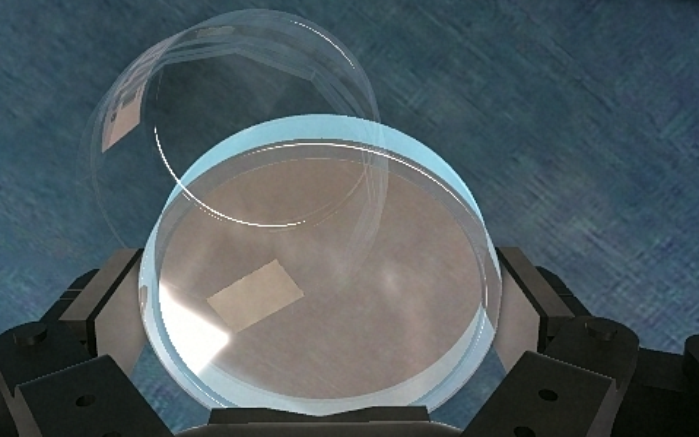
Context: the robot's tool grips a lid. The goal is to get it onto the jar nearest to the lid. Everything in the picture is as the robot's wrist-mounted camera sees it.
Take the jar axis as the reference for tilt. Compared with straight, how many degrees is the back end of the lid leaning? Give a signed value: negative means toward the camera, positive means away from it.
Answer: +4°

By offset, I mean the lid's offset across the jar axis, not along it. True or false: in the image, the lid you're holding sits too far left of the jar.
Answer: False

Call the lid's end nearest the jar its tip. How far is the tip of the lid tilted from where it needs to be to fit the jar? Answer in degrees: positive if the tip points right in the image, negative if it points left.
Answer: -2°

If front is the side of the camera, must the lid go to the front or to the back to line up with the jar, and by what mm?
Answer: To the front, 10 mm.

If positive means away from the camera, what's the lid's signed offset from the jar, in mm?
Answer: +10 mm
